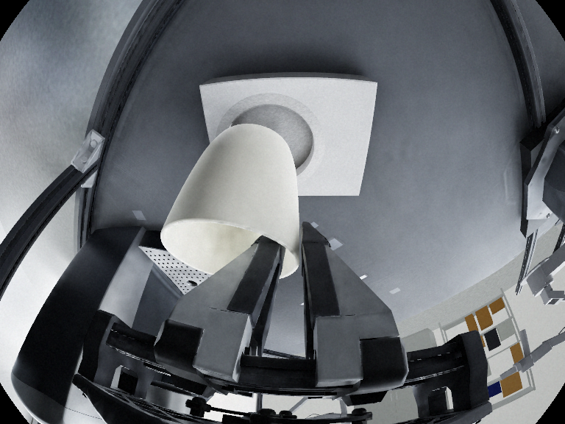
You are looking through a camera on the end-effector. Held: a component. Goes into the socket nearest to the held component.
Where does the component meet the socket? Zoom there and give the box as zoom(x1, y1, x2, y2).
zoom(130, 100, 380, 350)
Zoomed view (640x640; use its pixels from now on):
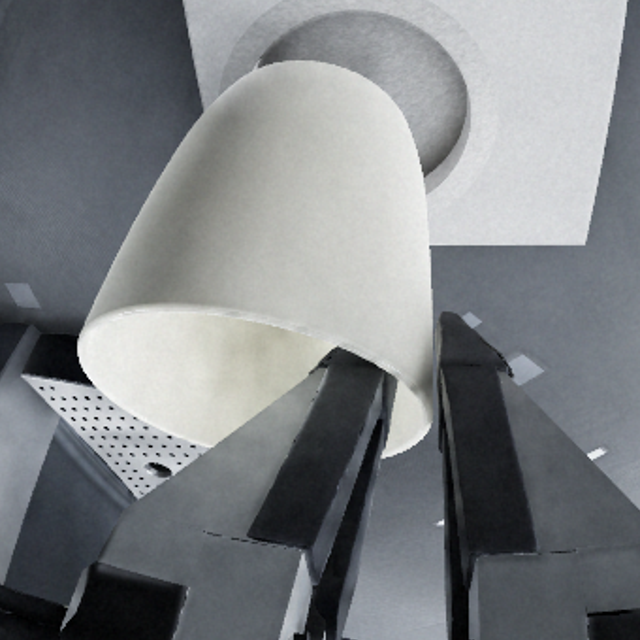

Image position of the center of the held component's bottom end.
(312, 139)

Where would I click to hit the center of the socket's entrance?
(356, 120)

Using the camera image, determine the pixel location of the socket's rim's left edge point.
(244, 98)

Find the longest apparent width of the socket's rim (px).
228

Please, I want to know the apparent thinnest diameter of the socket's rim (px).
203

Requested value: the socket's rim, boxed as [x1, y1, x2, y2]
[244, 10, 471, 214]

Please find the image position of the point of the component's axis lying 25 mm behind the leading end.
(297, 198)

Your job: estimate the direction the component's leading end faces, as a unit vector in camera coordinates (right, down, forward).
[0.08, -0.82, 0.57]

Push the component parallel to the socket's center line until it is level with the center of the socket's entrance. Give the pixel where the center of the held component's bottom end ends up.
(315, 129)

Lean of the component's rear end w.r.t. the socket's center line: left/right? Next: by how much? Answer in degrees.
0 degrees

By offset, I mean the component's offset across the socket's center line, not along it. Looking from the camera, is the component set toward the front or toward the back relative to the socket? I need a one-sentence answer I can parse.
It is set toward the back.

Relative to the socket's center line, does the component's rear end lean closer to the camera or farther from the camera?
farther

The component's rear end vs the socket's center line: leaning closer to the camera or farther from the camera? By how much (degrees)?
14 degrees farther

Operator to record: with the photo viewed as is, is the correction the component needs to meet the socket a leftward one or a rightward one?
Rightward

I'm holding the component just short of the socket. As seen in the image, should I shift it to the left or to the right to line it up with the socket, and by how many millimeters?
To the right, 12 mm
